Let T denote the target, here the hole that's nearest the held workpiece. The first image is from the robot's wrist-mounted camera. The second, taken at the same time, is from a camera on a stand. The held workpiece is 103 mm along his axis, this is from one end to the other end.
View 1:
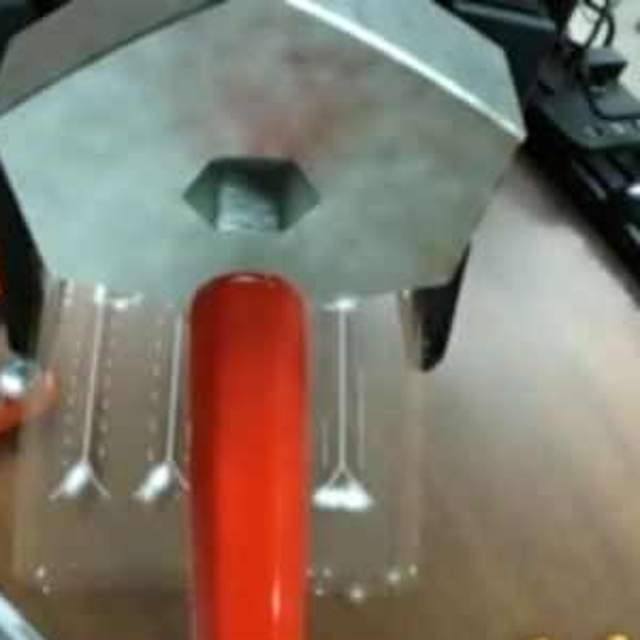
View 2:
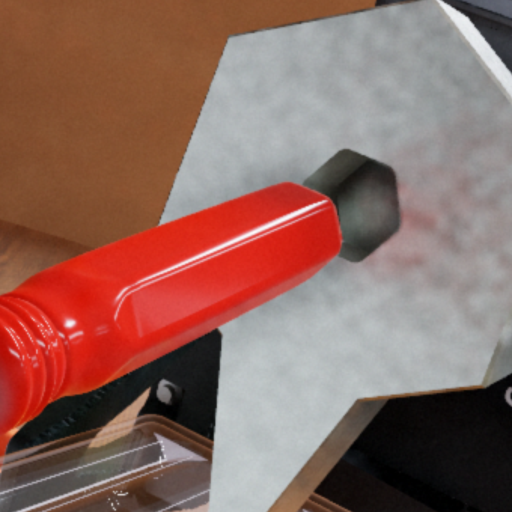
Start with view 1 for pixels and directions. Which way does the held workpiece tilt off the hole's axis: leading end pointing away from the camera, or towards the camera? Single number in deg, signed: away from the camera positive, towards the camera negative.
-13
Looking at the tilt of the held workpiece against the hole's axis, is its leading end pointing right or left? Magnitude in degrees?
Left, 1 degree
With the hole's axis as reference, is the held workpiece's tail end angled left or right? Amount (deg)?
Right, 1 degree
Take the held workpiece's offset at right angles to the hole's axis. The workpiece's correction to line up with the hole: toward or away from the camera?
Toward
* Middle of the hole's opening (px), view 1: (251, 196)
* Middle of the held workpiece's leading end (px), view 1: (248, 281)
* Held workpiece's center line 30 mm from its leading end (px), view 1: (247, 555)
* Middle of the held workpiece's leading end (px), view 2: (307, 225)
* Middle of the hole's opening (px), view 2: (350, 205)
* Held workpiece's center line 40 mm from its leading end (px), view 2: (75, 326)
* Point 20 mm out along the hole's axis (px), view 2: (278, 202)
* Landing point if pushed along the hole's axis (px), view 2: (342, 225)
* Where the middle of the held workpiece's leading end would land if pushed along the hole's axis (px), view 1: (250, 212)
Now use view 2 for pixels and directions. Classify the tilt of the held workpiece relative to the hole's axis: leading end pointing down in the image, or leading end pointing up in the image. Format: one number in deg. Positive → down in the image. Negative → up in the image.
-12
